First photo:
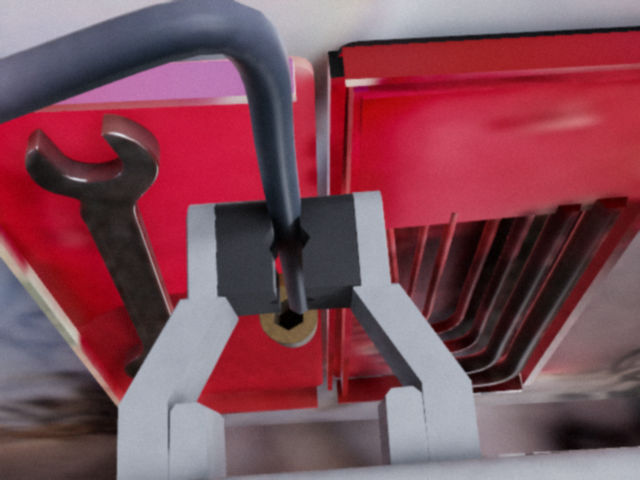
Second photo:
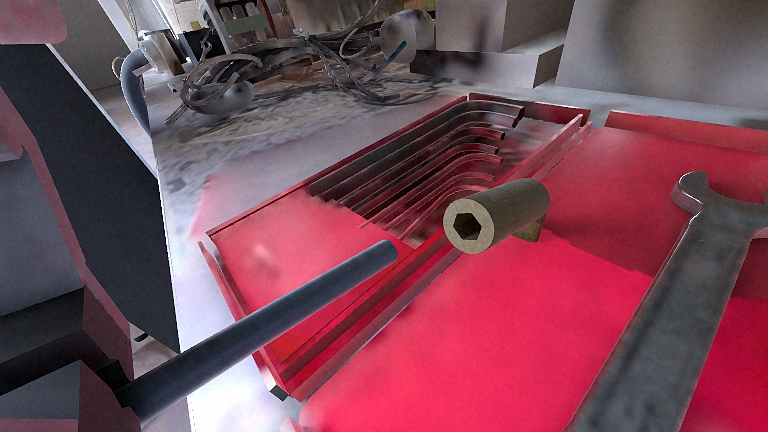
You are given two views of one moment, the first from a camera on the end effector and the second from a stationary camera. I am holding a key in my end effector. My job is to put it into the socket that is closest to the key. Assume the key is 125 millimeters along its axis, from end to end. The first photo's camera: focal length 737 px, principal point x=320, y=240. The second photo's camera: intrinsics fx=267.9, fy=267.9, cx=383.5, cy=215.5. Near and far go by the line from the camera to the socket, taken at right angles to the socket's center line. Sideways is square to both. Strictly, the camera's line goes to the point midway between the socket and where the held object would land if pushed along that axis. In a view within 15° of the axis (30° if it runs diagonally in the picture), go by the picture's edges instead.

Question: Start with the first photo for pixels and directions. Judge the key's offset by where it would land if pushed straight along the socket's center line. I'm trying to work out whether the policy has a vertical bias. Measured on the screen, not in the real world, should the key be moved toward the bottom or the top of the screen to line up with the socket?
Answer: Bottom

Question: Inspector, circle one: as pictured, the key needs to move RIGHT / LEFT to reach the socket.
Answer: Left

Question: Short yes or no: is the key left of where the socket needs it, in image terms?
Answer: No

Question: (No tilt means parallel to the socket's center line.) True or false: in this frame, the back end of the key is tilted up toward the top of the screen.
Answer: True

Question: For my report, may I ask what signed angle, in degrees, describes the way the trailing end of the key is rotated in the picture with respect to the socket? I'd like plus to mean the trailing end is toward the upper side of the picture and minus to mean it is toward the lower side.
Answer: +10°

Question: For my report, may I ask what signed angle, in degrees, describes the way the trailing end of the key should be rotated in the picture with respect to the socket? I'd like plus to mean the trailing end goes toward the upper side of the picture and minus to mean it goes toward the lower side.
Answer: -10°
